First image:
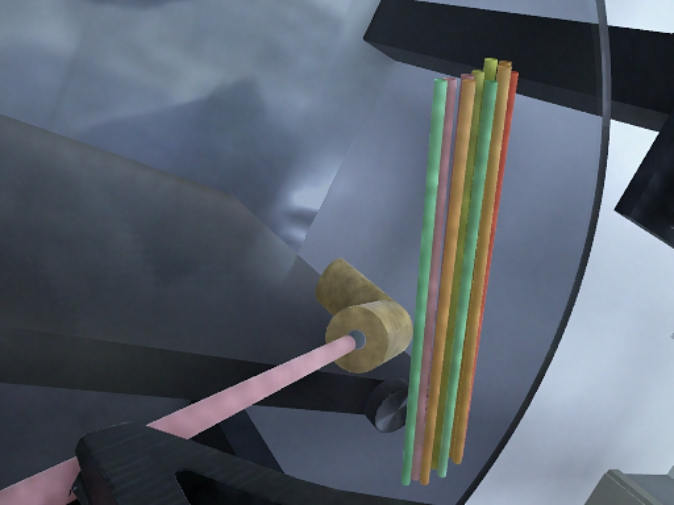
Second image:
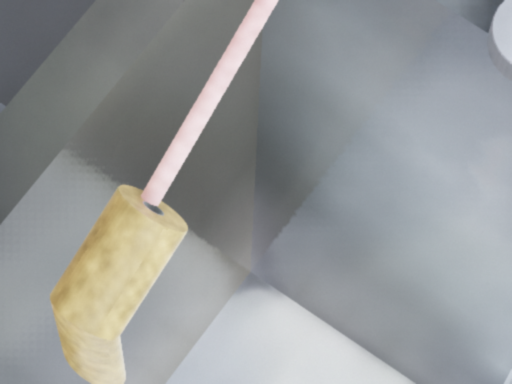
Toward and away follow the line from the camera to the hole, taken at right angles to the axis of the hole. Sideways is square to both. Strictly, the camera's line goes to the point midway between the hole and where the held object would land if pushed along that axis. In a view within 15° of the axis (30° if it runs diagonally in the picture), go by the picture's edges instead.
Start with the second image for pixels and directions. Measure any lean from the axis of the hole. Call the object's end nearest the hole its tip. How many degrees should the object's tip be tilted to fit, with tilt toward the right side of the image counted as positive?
-2°
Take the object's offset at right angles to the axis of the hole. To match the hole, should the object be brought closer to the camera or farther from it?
Closer
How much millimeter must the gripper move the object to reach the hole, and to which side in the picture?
2 mm to the right
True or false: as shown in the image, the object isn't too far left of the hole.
False
